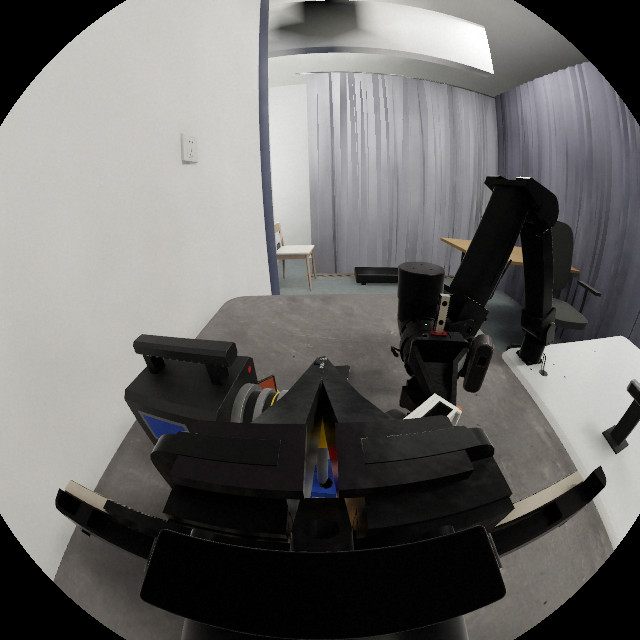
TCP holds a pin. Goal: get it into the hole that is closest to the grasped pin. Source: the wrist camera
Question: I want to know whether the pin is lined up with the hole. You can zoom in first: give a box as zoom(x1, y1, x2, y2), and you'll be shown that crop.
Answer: zoom(270, 420, 370, 520)
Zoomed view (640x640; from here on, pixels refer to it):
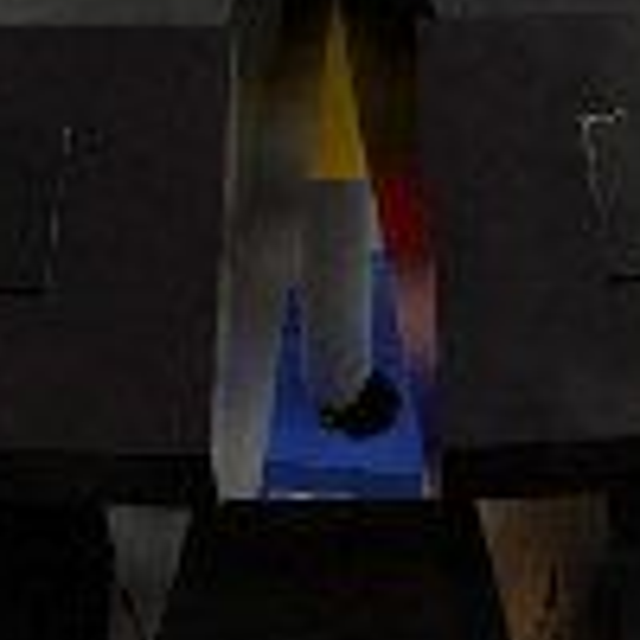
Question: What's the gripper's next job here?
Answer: Swing the pin's back end 2.4° towards the camera, pivoting on its leading end. Shift the pin 0.24 cm right and 0.08 cm towards the camera. Then push it straight in.
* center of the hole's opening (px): (358, 403)
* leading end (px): (336, 394)
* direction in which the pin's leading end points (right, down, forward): [0.02, 0.90, 0.43]
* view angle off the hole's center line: 25.9°
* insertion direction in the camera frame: [0.03, 0.88, 0.47]
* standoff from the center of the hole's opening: 0.10 cm
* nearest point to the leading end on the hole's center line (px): (358, 400)
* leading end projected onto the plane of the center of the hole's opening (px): (336, 398)
